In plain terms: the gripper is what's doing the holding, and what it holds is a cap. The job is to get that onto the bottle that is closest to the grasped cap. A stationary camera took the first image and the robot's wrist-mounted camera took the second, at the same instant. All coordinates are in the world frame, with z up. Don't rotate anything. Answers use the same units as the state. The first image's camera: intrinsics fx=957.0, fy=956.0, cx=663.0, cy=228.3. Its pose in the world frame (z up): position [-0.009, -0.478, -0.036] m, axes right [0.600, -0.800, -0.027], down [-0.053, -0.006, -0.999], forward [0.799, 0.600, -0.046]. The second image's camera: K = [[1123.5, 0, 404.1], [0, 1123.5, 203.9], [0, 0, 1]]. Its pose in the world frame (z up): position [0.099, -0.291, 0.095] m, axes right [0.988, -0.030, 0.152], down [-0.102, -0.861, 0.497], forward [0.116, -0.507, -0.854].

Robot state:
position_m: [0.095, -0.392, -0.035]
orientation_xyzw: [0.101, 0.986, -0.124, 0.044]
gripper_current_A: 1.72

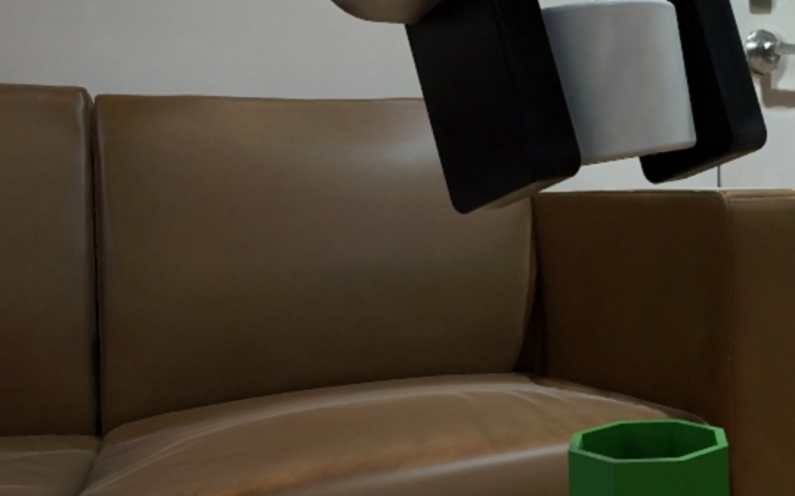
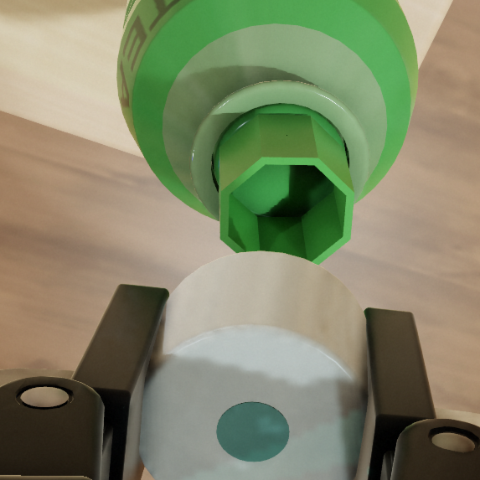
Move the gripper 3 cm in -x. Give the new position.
[0.065, -0.392, -0.035]

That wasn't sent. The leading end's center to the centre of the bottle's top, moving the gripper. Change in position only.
[0.005, -0.004, -0.041]
